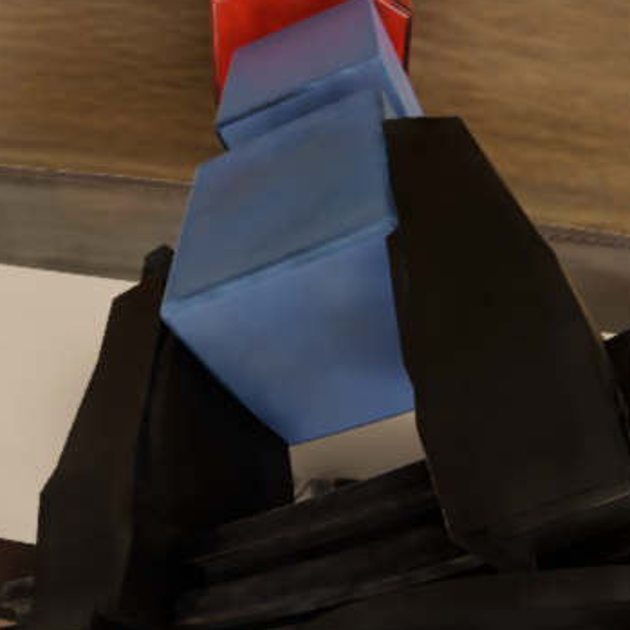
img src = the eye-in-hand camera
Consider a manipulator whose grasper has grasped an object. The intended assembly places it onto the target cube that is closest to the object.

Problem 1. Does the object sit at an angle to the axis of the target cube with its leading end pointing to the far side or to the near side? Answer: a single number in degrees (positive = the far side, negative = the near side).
-1
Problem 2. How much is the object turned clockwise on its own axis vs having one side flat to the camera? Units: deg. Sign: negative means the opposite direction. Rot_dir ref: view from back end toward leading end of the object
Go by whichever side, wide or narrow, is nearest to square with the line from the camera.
-27
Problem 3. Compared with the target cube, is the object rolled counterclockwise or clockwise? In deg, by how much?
Counterclockwise, 3°
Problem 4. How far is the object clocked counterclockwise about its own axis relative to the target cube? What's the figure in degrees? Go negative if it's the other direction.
3
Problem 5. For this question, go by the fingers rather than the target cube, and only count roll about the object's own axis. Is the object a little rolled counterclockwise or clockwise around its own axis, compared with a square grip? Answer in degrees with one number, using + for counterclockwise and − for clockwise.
-7
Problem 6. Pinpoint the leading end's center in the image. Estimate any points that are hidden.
[330, 204]
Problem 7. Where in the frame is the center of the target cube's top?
[333, 169]
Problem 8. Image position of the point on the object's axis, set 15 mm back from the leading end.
[330, 273]
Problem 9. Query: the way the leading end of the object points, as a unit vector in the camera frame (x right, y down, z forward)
[0.04, -0.65, 0.76]
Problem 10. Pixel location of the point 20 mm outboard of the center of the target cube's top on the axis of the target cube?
[334, 250]
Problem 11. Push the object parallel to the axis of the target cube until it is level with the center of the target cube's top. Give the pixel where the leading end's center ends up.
[330, 169]
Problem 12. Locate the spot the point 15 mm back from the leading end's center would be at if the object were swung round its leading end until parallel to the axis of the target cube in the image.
[331, 272]
